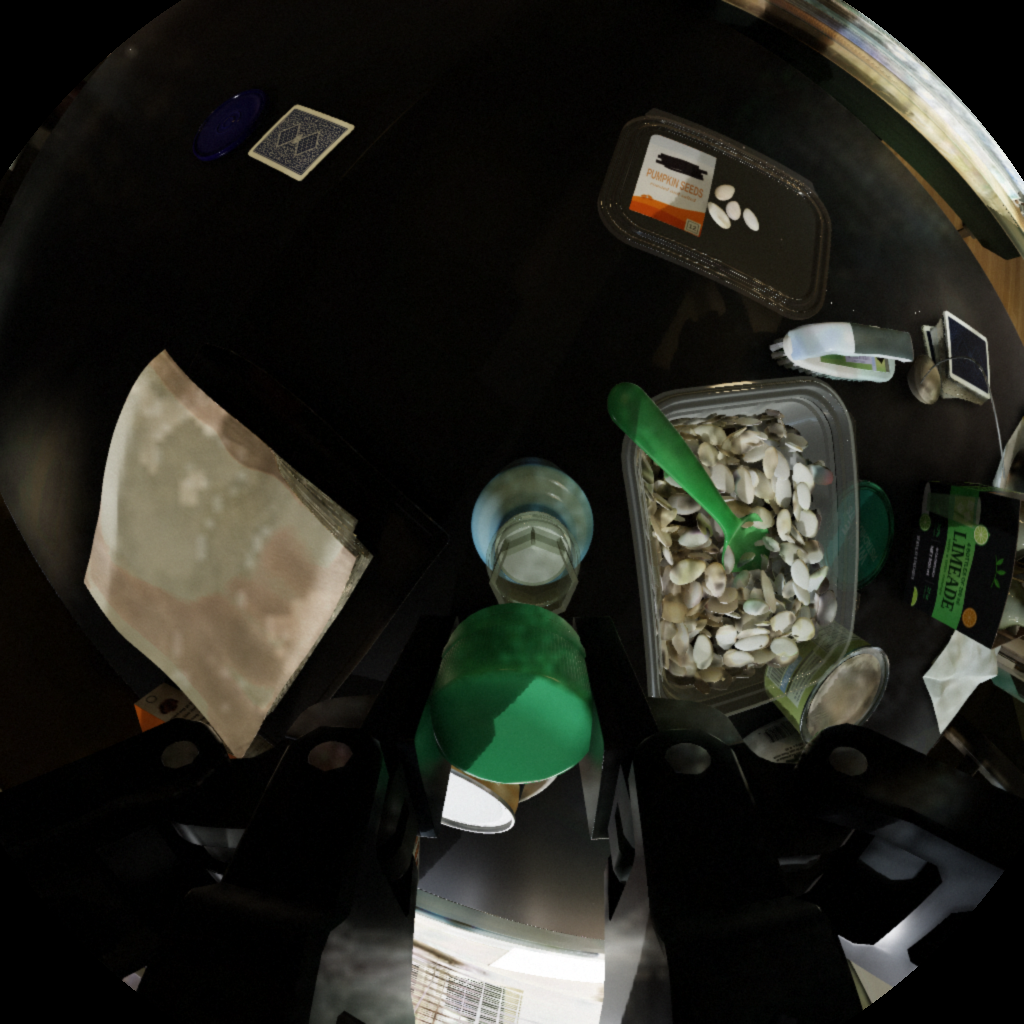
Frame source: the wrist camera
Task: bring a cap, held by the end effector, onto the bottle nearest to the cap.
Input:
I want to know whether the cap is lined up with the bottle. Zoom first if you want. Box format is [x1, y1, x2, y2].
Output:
[370, 470, 690, 790]
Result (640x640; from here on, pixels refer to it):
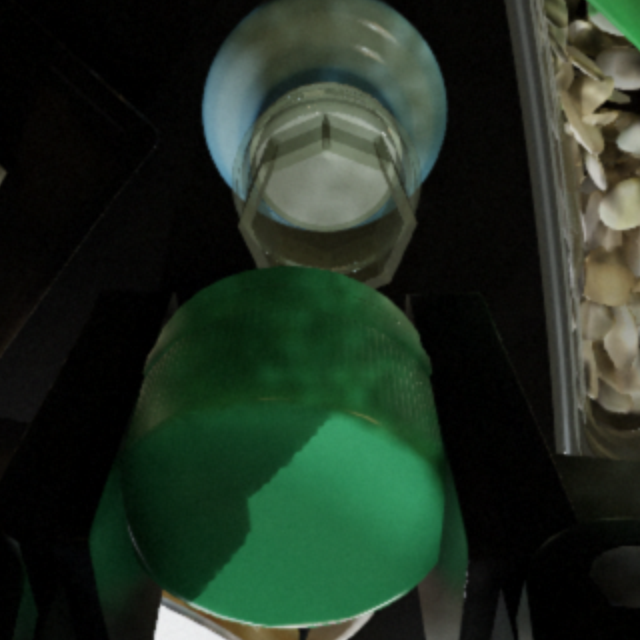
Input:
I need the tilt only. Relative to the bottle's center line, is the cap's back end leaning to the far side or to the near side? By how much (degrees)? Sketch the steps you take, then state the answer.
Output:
If it were straight, the cap would be seen about 30° from end-on
It's seen about 36° from end-on
Its back end leans 36 - 30 = 6° to the far side, so its leading end points to the near side
=> far side, 6°
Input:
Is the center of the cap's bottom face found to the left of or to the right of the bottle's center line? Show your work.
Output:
Leading end at (289, 387), bottle at (327, 225)
Gap along the axis ≈ 26.7 mm
Pushed straight on, it lands at (297, 275)
Its miss has a component of 28.3 px left
Scale that way ≈ 8.51 px/mm
Offset = 28.3 / 8.51 = 3.3 mm
=> left
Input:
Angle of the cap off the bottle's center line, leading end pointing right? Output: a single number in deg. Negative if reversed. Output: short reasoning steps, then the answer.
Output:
Leading end at (289, 387)
10 mm back along its center line: (286, 458)
If it were straight, that would be at (285, 448)
The difference has a component of 2.0 px right
At about 12.69 px/mm, that's 2.0 / 12.69 = 0.2 mm
Its back end leans asin(0.2 / 10) = 1° that way, so its leading end points left
=> -1
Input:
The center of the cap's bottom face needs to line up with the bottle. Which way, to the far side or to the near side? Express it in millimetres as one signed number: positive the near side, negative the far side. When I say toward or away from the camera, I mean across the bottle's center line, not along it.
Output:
6.4
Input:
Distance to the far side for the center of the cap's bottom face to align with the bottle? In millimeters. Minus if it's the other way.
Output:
-6.4
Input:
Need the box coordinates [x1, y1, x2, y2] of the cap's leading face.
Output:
[150, 265, 428, 488]
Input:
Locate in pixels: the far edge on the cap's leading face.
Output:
(287, 488)
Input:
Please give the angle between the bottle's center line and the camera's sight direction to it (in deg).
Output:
19°
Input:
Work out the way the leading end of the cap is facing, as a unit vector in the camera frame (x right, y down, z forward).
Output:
[0.03, -0.26, 0.97]
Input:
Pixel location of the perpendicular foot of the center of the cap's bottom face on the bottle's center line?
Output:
(329, 324)
